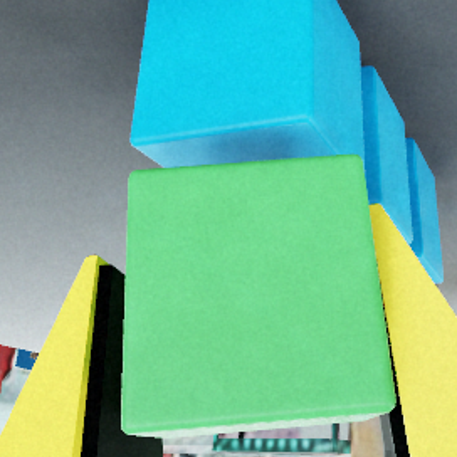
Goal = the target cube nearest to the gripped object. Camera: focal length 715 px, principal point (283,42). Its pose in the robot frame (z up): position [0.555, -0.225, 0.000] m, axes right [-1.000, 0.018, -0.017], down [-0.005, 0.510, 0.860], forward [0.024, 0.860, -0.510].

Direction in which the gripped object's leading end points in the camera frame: [-0.08, -0.87, 0.49]
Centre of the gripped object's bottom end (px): (250,195)
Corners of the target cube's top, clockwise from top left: (124,144), (312,118), (367,187), (210,204)
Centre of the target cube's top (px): (254,167)

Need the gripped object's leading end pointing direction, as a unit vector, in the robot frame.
[0.09, -0.02, -1.00]
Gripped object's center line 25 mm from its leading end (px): (261,384)

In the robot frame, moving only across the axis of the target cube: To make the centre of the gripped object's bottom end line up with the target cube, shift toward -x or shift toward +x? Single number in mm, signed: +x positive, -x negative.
0.3

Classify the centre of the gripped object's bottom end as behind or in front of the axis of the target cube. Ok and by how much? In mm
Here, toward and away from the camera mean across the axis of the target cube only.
In front, 10.3 mm

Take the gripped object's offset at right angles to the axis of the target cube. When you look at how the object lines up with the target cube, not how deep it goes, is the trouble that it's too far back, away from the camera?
No
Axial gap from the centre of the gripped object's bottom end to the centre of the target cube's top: 8.1 mm

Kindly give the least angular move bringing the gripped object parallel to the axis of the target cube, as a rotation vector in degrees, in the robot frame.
[1, 5, 0]

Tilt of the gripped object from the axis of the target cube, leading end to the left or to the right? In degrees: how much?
Left, 5.4 degrees

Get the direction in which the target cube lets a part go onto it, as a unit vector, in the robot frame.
[0.00, 0.00, -1.00]
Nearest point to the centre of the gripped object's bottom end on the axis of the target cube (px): (252,216)
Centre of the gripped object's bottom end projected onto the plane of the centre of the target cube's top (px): (252,143)

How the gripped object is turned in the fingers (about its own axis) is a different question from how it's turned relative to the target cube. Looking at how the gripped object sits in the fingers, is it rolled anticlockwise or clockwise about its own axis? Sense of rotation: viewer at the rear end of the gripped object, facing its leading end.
Clockwise

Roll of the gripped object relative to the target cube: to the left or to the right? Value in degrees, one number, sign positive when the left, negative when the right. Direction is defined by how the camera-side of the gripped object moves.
-20.4

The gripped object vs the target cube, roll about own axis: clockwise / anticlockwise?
Clockwise
